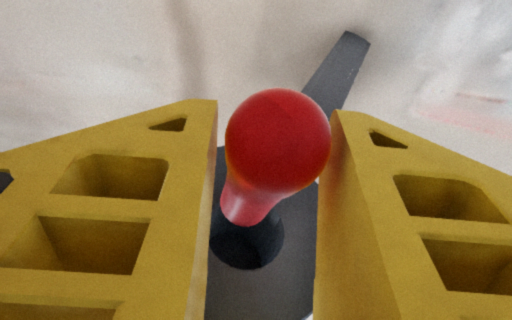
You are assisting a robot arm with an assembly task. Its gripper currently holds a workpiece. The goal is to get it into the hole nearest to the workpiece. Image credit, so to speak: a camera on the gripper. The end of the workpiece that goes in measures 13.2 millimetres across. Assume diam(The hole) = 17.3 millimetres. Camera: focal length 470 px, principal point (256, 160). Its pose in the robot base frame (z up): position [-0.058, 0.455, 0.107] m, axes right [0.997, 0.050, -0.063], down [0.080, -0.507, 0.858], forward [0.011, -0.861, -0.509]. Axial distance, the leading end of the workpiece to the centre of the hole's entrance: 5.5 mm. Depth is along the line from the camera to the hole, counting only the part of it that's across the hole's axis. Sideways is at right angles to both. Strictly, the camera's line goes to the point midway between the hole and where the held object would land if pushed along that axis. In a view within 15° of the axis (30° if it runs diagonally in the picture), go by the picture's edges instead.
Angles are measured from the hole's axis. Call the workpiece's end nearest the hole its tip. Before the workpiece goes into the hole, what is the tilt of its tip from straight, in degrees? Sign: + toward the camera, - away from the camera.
-8°

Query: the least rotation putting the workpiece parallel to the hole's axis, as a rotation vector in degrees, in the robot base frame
[-8, 1, 0]

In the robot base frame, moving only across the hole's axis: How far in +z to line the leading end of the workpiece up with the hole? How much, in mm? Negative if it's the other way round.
+3.8

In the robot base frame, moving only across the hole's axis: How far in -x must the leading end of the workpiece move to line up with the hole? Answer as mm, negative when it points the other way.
-1.5

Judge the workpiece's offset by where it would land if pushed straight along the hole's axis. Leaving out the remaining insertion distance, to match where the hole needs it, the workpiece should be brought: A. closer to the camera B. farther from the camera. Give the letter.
A

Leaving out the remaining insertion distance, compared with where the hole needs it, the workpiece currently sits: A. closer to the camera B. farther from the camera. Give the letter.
B

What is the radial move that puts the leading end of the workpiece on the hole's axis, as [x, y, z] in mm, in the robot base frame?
[1.5, -0.2, 3.8]
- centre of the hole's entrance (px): (245, 230)
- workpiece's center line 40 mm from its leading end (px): (289, 120)
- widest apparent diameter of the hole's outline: 80 px
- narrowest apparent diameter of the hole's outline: 74 px
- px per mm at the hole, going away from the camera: 4.3
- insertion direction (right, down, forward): [-0.19, 0.49, 0.85]
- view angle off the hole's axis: 23 degrees
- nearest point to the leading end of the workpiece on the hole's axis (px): (250, 220)
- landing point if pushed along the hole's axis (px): (240, 213)
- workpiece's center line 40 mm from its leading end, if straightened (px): (293, 84)
